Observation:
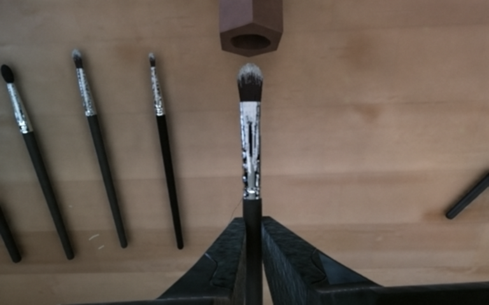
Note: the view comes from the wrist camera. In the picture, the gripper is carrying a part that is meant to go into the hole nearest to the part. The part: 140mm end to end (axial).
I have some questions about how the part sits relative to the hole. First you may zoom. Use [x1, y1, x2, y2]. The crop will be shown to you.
[150, 0, 330, 180]
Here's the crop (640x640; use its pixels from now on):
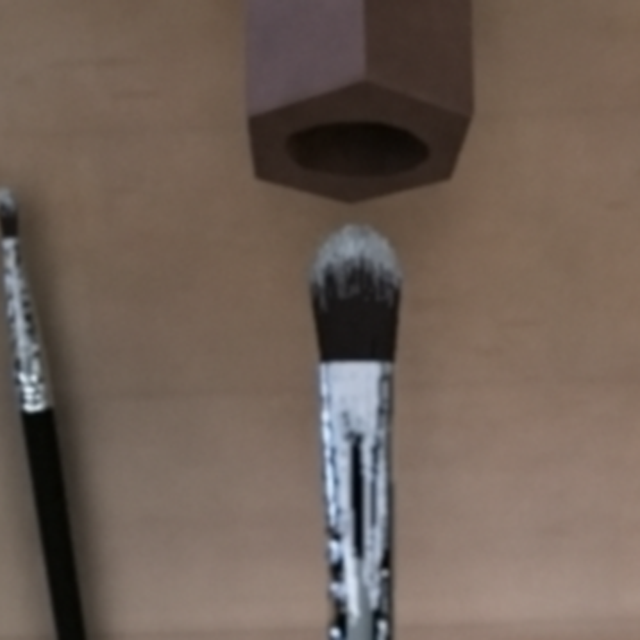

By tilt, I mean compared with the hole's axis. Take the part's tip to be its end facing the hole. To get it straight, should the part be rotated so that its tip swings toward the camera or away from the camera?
Away from the camera

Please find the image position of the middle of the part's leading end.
(353, 224)

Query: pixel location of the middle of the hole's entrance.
(356, 150)

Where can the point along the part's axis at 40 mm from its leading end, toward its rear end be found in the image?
(360, 587)

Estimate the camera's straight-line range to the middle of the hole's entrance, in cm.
10.7 cm

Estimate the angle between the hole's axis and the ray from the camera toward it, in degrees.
62 degrees

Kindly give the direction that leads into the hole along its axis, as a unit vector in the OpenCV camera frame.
[-0.01, -1.00, 0.07]

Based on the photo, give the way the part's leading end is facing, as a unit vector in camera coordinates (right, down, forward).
[-0.02, -1.00, -0.07]

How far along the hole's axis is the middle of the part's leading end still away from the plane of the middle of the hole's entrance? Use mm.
8.3 mm

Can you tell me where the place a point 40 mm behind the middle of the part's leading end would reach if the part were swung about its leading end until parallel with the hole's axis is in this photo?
(359, 590)

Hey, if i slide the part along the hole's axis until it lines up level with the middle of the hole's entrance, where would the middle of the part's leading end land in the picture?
(352, 150)
